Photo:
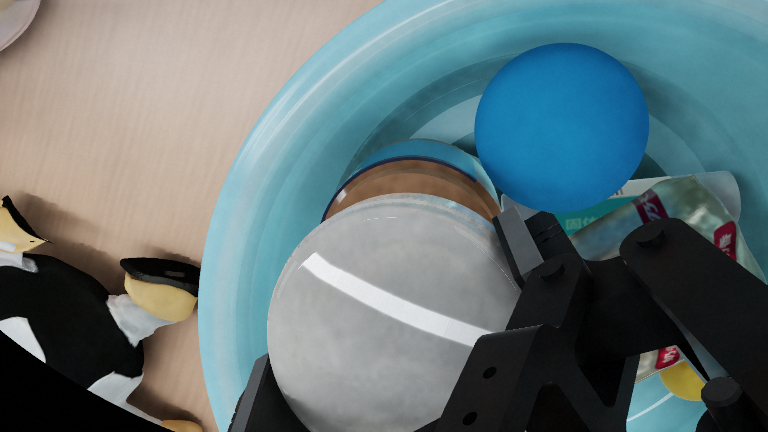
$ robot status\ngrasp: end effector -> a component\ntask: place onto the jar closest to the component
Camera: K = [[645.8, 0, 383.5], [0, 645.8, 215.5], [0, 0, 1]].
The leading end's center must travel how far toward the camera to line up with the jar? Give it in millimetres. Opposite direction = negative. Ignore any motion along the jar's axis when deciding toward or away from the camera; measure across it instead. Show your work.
Leading end at (408, 317), jar at (409, 264)
Gap along the axis ≈ 37.1 mm
Pushed straight on, it lands at (415, 273)
Its miss has a component of 7.2 px away from the camera
Scale that way ≈ 2.84 px/mm
Offset = 7.2 / 2.84 = 2.5 mm
So: +2.5
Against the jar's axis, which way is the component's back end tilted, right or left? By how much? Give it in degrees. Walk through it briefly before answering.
Leading end at (408, 317)
20 mm back along its center line: (398, 340)
If it were straight, that would be at (403, 349)
The difference has a component of 6.6 px left
At about 4.03 px/mm, that's 6.6 / 4.03 = 1.6 mm
Its back end leans asin(1.6 / 20) = 5° that way, so its leading end points right
So: 5 degrees left
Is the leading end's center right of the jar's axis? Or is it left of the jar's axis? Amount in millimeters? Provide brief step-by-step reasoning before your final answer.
Leading end at (408, 317), jar at (409, 264)
Gap along the axis ≈ 37.1 mm
Pushed straight on, it lands at (415, 273)
Its miss has a component of 7.5 px right
Scale that way ≈ 3.0 px/mm
Offset = 7.5 / 3.0 = 2.5 mm
So: 2.5 mm right
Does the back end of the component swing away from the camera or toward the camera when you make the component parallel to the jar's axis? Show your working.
If it were straight, the component would be seen about 23° from end-on
It's seen about 18° from end-on
Its back end leans 23 - 18 = 5° toward the camera, so its leading end points away from the camera
So: Away
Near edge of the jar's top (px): (426, 173)
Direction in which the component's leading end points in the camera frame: [0.17, -0.14, 0.98]
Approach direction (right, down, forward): [0.10, -0.25, 0.96]
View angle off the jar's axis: 19 degrees
